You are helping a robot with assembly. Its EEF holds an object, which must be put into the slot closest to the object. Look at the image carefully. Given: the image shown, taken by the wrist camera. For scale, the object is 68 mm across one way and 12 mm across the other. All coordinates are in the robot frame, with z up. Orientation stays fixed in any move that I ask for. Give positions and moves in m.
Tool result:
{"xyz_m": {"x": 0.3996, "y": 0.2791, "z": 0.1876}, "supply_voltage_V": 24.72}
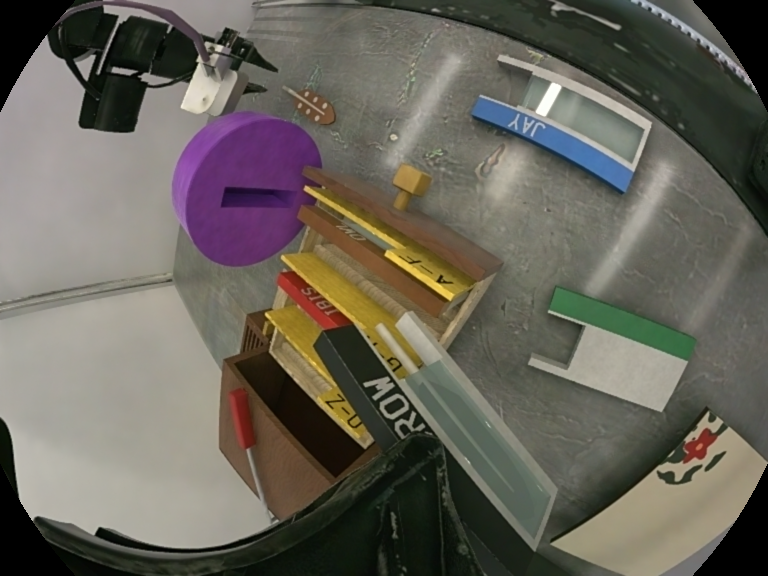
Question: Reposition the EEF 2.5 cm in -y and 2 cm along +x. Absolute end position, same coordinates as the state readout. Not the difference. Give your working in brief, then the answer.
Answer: Now at {"x": 0.3996, "y": 0.2791, "z": 0.1876}
Move by {"x": 0.0200, "y": -0.0250, "z": 0.0000}
x: 0.3996 + 0.0200 = 0.4196
y: 0.2791 - 0.0250 = 0.2541
z: 0.1876 + 0.0000 = 0.1876
=> {"x": 0.4196, "y": 0.2541, "z": 0.1876}
